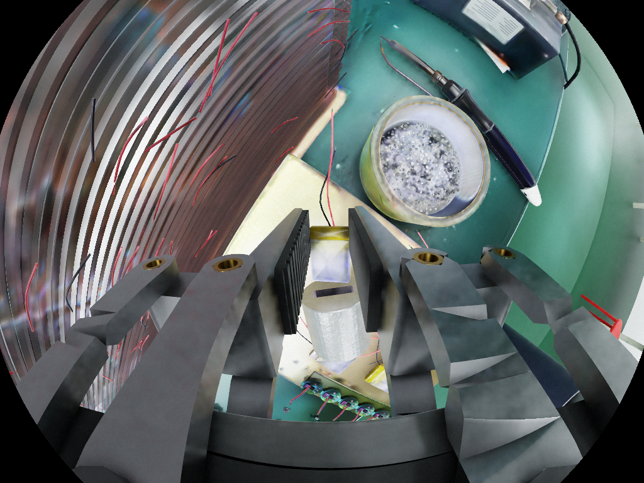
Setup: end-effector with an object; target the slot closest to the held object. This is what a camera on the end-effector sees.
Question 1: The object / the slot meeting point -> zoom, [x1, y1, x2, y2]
[260, 140, 460, 340]
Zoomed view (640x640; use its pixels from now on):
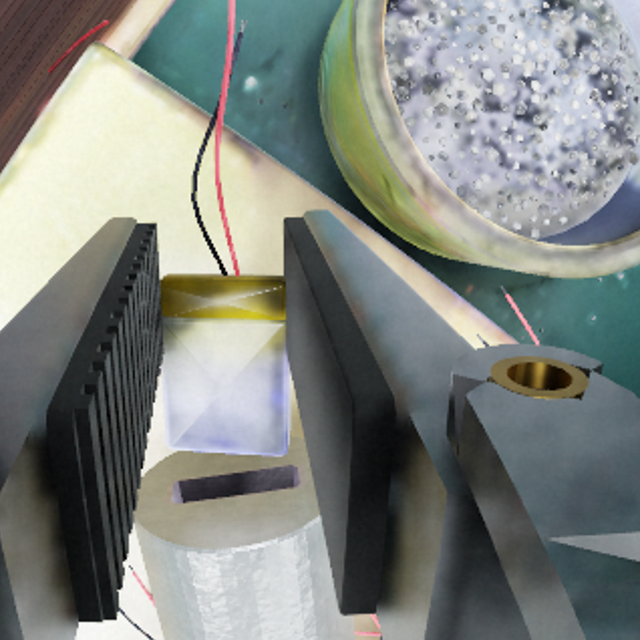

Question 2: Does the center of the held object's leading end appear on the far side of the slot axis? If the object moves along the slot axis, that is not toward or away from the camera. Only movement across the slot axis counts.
no

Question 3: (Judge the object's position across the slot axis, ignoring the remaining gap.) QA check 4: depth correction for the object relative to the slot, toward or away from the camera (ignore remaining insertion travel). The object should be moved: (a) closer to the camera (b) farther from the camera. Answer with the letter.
b

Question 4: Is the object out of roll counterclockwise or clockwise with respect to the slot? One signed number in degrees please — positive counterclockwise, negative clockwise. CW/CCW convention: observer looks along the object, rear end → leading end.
-11

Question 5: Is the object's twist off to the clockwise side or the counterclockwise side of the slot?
clockwise

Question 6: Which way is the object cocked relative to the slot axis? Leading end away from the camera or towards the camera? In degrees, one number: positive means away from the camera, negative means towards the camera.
1

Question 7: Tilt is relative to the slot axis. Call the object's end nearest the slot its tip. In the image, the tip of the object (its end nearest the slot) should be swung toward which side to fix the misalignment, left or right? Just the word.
right
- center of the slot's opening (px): (235,484)
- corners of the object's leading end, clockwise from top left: (172,435), (290,442), (287,458), (165,451)
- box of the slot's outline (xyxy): [171, 464, 301, 504]
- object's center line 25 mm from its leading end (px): (224,302)
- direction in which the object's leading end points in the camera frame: [0.04, 0.94, 0.34]
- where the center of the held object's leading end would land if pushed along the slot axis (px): (235,489)
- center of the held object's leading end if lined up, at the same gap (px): (228,442)
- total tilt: 7°
